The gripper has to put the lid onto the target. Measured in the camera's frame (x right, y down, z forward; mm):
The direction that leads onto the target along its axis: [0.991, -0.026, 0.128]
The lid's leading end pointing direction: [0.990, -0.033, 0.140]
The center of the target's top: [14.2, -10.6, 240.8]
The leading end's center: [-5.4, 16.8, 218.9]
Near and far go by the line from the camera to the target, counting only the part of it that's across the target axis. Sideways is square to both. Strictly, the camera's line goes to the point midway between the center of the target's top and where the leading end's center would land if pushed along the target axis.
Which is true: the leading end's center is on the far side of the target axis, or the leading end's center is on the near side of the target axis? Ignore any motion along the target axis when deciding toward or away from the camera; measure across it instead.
Near side
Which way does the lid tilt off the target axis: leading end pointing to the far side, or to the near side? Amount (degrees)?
0.7° to the far side
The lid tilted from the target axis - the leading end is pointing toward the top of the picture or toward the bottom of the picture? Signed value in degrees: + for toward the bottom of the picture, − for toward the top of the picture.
-0.4
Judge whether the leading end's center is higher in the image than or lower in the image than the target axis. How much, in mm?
27.2 mm lower
